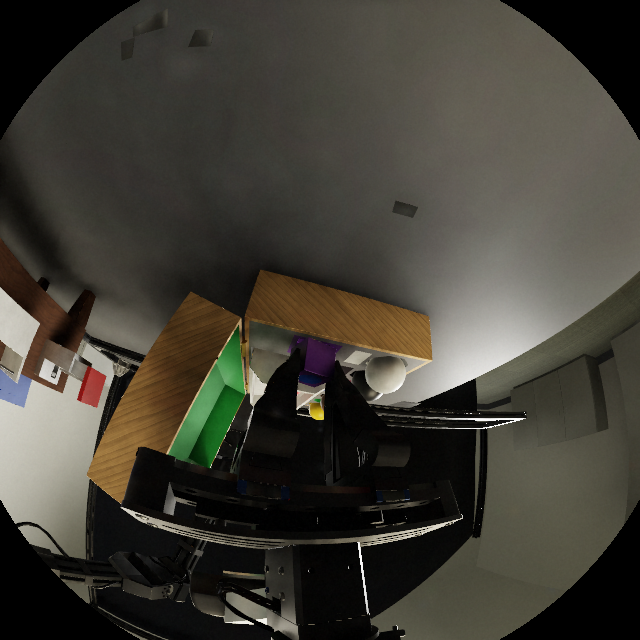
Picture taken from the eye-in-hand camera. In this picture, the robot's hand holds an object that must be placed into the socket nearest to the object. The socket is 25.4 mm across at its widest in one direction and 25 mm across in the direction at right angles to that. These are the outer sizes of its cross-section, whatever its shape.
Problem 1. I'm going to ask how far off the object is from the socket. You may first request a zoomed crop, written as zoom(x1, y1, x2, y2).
zoom(290, 300, 390, 400)
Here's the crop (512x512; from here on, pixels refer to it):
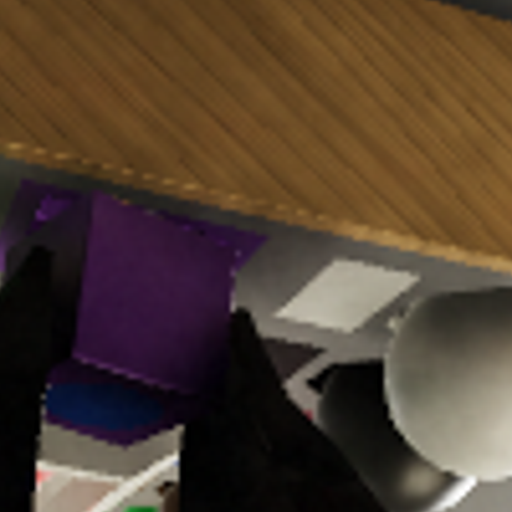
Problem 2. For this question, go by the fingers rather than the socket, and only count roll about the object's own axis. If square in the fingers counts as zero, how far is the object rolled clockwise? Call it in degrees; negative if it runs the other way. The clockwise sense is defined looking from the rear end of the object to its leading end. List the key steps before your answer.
Across its leading end, its midline runs from (46, 218) to (188, 275)
Square in the fingers, that would run from (39, 224) to (196, 269)
So it's rolled about 11° clockwise
So: 11
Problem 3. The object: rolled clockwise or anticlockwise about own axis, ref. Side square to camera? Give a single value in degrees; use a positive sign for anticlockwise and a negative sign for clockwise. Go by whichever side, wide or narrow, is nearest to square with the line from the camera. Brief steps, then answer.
Across its leading end, its midline runs from (46, 218) to (188, 275)
Square to the camera, that would run from (35, 237) to (204, 257)
So it's rolled about 30° clockwise
So: -30
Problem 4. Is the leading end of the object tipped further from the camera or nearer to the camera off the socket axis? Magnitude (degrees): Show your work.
If it were straight, the object would be seen about 67° from end-on
It's seen about 62° from end-on
Its rear end leans 67 - 62 = 5° nearer to the camera, so its leading end points further from the camera
So: Further, 5 deg
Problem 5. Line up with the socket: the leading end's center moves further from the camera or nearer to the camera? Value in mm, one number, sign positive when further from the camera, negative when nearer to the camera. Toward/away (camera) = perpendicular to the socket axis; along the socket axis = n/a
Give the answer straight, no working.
6.6
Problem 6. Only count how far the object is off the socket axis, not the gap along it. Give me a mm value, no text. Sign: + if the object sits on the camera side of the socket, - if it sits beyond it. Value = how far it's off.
6.6
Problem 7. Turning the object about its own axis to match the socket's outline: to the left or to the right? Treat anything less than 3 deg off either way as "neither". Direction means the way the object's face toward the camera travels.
Left
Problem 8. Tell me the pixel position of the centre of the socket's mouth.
(118, 253)
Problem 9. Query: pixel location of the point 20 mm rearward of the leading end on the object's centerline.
(102, 391)
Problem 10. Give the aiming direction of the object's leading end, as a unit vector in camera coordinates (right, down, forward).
[0.09, -0.82, 0.57]
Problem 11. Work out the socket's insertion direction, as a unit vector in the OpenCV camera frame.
[0.13, -0.86, 0.49]
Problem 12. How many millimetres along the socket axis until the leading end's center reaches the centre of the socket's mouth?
2.0 mm
